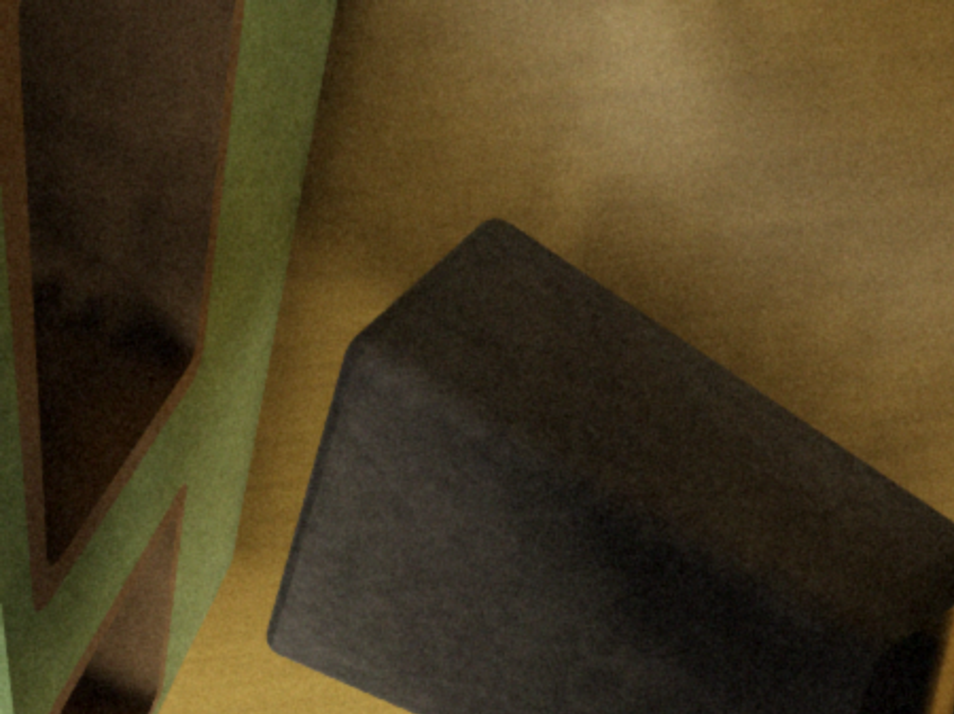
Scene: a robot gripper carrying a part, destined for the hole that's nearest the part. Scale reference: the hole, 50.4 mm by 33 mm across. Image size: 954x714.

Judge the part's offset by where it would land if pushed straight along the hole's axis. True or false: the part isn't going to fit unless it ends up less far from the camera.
True

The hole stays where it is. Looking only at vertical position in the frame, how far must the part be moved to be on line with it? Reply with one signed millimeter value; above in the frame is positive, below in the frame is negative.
+9.5 mm

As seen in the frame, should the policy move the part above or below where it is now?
Above

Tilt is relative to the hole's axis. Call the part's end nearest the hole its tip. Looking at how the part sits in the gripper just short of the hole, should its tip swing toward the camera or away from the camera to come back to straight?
Its tip should swing 9.0° toward the camera.

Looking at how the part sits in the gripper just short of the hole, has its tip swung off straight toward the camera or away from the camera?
Its tip has swung 9.0° away from the camera.

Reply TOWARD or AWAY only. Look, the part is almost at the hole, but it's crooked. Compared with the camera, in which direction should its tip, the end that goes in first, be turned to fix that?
TOWARD

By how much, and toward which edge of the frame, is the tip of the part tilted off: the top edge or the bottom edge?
9.0° toward the top edge

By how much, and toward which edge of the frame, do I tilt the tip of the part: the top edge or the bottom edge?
9.0° toward the bottom edge

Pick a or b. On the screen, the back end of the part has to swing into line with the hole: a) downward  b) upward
b
